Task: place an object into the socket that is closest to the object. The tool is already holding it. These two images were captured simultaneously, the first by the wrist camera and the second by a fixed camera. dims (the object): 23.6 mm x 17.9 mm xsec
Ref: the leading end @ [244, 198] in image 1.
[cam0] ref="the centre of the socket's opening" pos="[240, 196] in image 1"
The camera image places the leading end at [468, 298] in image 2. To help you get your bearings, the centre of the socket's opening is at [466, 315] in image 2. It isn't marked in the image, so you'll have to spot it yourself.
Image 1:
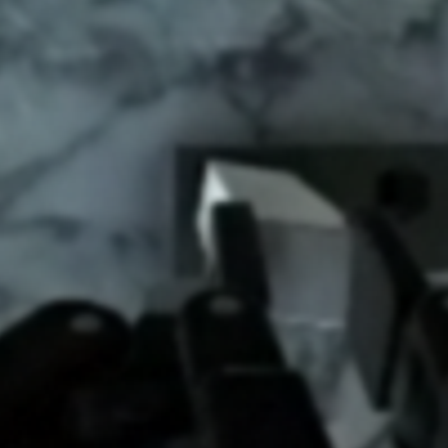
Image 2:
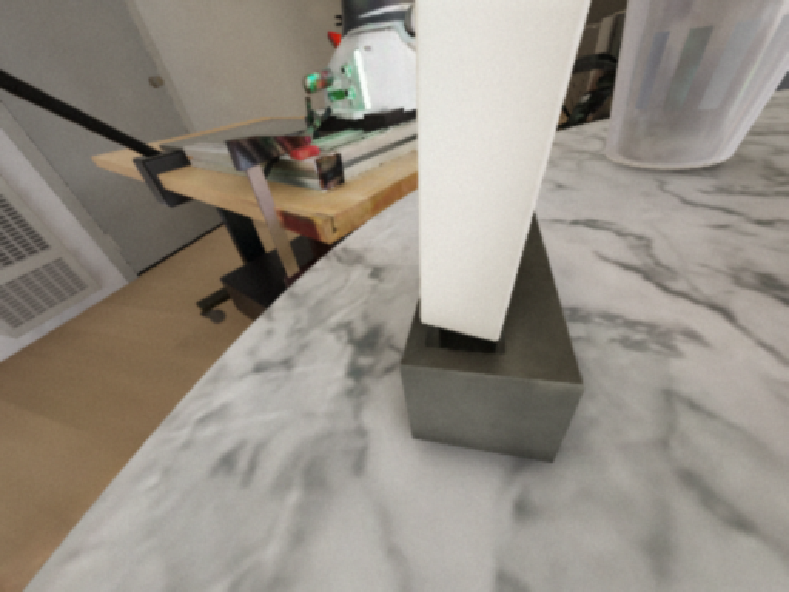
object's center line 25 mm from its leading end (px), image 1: [254, 212]
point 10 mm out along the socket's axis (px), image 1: [248, 198]
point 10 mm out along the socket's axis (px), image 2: [467, 285]
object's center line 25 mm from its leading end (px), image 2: [480, 207]
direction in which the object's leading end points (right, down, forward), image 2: [0.08, 0.71, 0.70]
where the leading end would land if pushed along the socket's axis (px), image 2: [468, 316]
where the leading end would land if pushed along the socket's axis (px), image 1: [240, 197]
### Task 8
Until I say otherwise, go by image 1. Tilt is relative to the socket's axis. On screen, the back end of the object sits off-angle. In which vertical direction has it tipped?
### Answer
Down
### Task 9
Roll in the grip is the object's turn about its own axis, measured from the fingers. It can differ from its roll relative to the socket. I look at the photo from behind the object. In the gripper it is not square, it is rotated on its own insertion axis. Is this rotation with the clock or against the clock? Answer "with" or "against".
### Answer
with
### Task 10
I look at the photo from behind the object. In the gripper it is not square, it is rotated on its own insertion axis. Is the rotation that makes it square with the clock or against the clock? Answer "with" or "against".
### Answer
against
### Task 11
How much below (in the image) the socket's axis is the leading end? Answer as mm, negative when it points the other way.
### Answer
0
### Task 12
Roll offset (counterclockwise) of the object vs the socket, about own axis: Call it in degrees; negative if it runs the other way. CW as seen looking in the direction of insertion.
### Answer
-9
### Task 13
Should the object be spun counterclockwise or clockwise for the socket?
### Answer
Counterclockwise
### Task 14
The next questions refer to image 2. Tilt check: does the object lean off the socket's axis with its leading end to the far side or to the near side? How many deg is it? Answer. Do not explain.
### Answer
6° to the far side
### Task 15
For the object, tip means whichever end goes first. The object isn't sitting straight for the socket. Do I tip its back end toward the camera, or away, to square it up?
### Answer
Away
